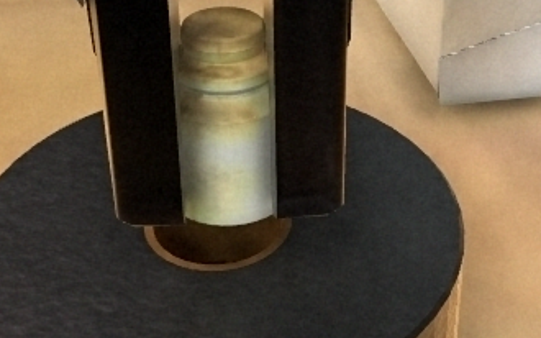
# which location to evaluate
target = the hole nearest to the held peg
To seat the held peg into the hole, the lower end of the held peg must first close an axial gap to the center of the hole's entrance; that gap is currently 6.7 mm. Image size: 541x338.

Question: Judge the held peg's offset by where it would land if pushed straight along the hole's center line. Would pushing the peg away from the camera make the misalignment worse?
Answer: No
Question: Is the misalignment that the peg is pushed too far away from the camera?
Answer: No
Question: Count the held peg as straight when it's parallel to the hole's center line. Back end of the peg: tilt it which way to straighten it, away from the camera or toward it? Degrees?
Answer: Toward the camera, 6.4°
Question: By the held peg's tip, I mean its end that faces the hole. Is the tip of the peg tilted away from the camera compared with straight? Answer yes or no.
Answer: no
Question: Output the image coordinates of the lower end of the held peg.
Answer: (230, 194)
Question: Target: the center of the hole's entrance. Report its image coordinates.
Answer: (218, 221)
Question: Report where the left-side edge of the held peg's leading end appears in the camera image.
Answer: (167, 198)
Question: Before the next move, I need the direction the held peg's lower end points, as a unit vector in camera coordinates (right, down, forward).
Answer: [-0.03, 0.89, 0.46]
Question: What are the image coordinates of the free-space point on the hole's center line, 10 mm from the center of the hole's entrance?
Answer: (214, 151)
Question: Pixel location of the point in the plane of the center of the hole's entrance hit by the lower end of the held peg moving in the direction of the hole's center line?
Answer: (233, 241)
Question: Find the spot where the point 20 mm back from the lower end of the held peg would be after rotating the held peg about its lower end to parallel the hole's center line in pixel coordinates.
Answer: (222, 38)
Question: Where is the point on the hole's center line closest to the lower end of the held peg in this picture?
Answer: (215, 174)
